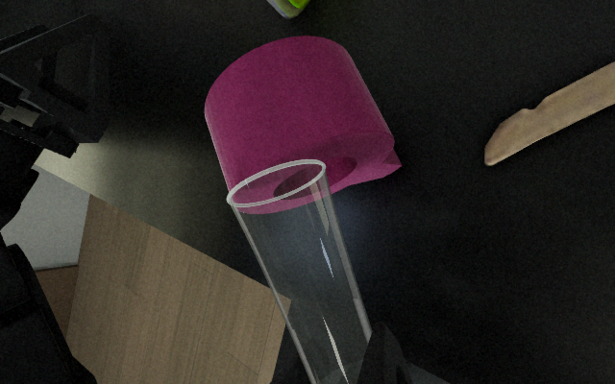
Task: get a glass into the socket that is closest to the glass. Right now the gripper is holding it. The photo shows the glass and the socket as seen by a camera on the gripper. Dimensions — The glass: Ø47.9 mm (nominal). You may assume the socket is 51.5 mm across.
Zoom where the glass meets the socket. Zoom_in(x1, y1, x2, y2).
zoom_in(50, 4, 430, 384)
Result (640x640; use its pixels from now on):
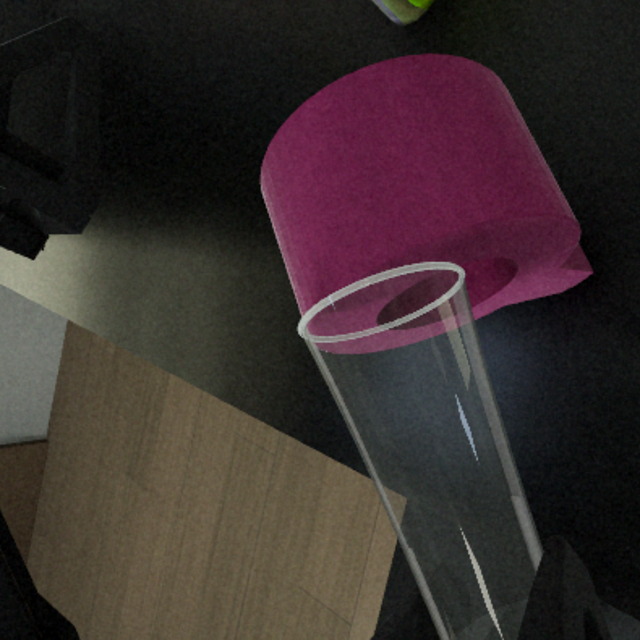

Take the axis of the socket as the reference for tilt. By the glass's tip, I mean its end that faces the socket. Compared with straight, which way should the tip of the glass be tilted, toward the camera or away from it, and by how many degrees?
Away from the camera, 2.5°

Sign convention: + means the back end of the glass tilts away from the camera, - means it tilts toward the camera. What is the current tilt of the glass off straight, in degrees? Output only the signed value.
+2.5

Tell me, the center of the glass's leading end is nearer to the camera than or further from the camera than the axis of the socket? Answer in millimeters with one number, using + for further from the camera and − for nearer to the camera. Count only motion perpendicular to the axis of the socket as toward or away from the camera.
-30.0

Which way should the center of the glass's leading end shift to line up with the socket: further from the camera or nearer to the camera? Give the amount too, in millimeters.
further, 30.0 mm

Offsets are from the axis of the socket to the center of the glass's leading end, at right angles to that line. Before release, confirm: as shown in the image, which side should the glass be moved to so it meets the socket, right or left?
Right

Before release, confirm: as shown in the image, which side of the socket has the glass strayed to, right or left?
Left

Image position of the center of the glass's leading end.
(383, 303)

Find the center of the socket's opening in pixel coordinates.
(448, 297)

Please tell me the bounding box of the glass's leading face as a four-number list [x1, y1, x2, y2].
[296, 260, 464, 338]

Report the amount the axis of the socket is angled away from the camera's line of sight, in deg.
72.9 degrees

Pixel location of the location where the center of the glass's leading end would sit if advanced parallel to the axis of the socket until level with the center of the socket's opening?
(378, 291)

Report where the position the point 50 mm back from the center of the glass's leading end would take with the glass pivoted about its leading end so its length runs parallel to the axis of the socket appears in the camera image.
(450, 481)

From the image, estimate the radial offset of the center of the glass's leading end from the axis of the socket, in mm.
35.5 mm

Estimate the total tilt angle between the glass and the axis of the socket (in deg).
2.6 degrees
